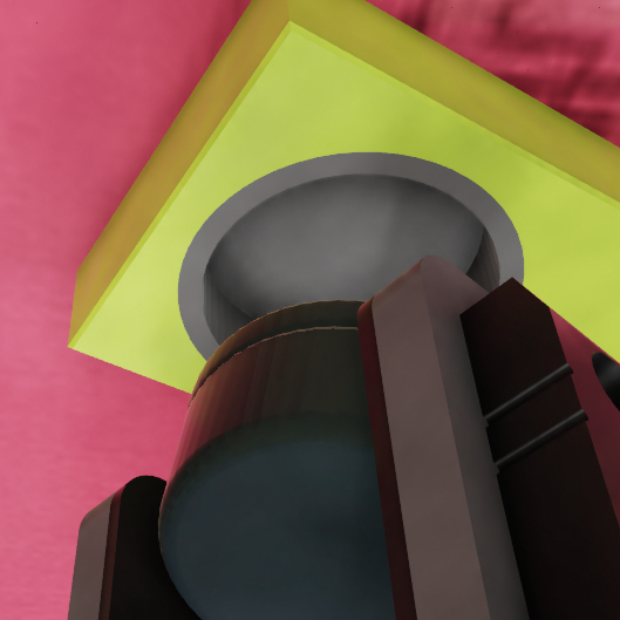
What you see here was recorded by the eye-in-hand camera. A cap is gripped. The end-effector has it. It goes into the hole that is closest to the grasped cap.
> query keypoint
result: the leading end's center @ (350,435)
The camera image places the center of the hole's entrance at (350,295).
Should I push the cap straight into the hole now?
No. Swing the cap's rear end 9 deg to the right and 12 deg further from the camera, pivoting on its leading end. Shift the cap 1.8 mm to the right and 7.9 mm further from the camera. Then push it straight in.
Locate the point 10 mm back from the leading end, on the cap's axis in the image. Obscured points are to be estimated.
(340,506)
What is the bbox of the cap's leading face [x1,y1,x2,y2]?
[191, 296, 519, 551]
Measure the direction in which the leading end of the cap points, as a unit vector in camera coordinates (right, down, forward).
[0.17, -0.58, 0.79]
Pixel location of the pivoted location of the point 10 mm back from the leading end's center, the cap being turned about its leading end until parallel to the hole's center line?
(361,519)
